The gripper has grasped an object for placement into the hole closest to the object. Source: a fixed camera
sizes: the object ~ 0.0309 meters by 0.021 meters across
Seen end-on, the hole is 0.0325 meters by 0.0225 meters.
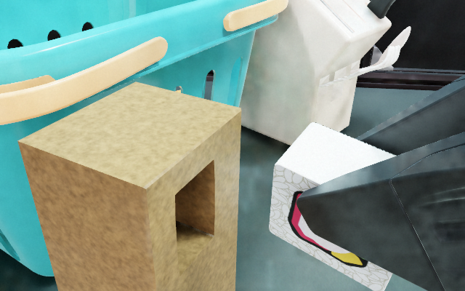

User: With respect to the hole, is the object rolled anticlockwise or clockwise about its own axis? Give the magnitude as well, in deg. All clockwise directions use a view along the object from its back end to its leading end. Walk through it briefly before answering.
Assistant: Across its leading end, its midline runs from (270, 199) to (304, 157)
Matched to the hole, that would run from (271, 194) to (303, 162)
So it's rolled about 13° anticlockwise
Answer: Anticlockwise, 13 deg
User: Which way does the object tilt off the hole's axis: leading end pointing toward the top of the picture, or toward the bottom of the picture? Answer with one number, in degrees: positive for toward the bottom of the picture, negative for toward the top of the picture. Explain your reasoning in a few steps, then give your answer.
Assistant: Leading end at (288, 177)
10 mm back along its center line: (319, 192)
If it were straight, that would be at (321, 187)
The difference has a component of 5.4 px toward the bottom of the picture
At about 3.5 px/mm, that's 5.4 / 3.5 = 1.5 mm
Its back end leans asin(1.5 / 10) = 9° that way, so its leading end points toward the top of the picture
Answer: -9
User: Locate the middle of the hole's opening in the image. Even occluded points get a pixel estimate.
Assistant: (196, 217)
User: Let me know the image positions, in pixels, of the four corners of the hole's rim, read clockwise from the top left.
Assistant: (174, 195), (214, 158), (214, 235), (179, 277)
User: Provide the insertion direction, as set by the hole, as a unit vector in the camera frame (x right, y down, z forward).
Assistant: [-0.88, -0.26, 0.40]
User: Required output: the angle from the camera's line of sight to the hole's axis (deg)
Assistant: 65 deg
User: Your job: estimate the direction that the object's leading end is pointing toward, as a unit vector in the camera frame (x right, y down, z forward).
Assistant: [-0.82, -0.40, 0.42]
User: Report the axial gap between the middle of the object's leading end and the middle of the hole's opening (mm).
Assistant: 25.1 mm
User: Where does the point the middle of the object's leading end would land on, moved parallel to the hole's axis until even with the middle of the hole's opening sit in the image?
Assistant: (215, 155)
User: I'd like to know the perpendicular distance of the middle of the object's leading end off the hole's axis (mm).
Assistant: 20.8 mm
